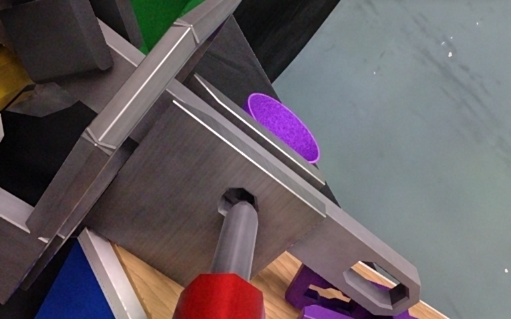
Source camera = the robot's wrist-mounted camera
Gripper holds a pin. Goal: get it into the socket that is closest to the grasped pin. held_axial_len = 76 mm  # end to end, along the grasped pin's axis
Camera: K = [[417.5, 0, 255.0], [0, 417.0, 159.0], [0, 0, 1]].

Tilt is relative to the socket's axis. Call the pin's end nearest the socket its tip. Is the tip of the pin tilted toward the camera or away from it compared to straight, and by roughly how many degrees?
Away from the camera, 2.3°
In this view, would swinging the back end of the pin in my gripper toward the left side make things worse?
No
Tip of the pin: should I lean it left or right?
Right.
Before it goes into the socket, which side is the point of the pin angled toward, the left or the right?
It's angled toward the left.
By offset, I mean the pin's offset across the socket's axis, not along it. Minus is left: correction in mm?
-2 mm
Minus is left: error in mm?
2 mm
